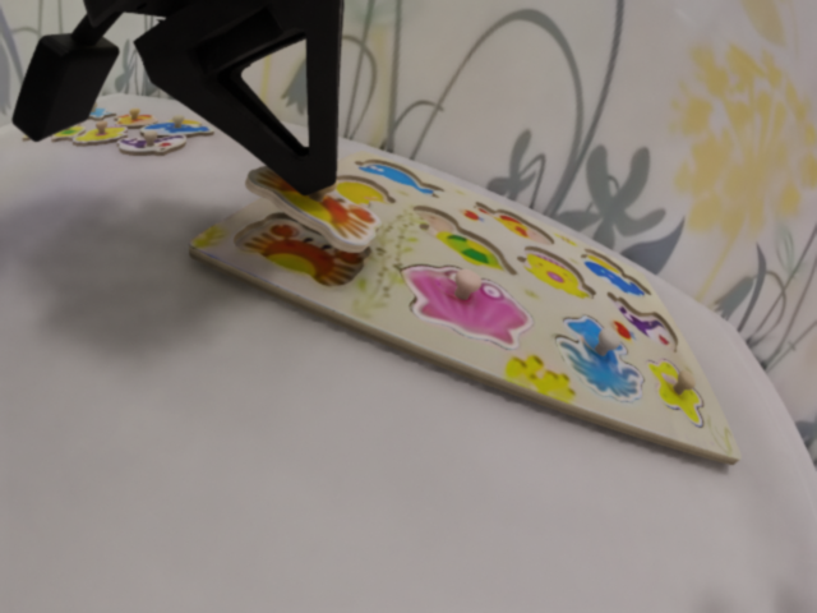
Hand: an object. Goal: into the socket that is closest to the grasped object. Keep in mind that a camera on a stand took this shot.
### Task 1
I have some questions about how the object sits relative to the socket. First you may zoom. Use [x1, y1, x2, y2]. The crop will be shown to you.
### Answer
[190, 80, 440, 330]
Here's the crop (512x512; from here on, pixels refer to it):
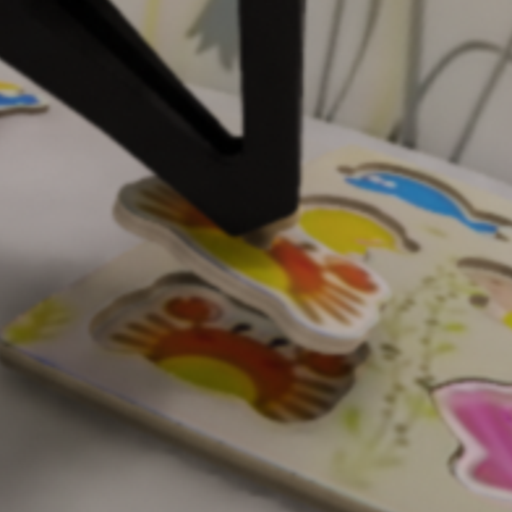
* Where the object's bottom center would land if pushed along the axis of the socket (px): (241, 337)
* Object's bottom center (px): (255, 257)
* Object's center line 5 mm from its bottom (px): (265, 237)
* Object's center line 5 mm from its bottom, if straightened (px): (260, 235)
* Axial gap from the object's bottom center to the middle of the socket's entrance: 19.5 mm
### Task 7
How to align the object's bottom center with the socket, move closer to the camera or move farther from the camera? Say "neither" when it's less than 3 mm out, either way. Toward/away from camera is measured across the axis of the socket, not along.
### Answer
neither
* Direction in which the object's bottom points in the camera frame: [-0.52, 0.70, 0.49]
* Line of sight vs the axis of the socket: 59.6 deg
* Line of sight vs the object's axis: 67.1 deg
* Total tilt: 14.6 deg
